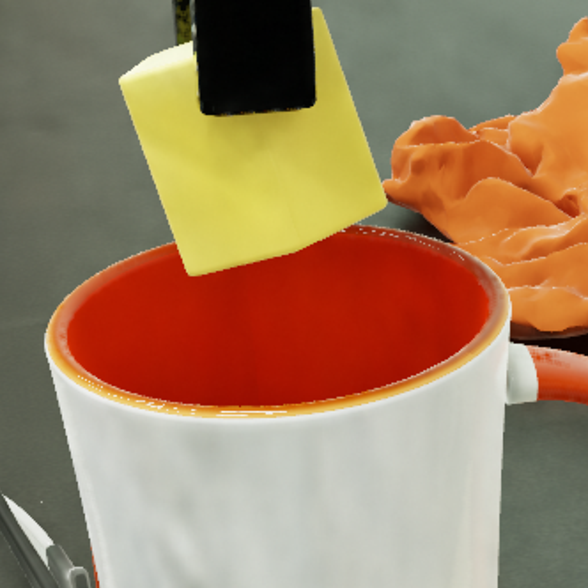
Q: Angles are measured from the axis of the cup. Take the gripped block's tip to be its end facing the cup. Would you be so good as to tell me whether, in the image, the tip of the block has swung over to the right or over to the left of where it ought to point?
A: It has swung 14° over to the right.
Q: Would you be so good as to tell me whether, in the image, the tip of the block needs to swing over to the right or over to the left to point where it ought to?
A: It needs to swing 14° over to the left.
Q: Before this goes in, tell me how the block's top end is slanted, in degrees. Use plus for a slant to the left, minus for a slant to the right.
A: +14°
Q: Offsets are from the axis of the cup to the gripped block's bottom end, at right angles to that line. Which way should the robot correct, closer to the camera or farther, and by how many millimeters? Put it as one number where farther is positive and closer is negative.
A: +2.2 mm
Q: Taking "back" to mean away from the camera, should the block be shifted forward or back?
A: back
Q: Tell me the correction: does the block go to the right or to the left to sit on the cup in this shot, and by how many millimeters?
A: To the left, 3.0 millimeters
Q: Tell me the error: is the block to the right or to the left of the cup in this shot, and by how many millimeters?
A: To the right, 3.0 millimeters
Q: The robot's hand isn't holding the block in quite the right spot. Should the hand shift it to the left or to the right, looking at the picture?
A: It should shift it to the left.
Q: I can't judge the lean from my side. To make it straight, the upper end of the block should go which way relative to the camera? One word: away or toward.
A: toward
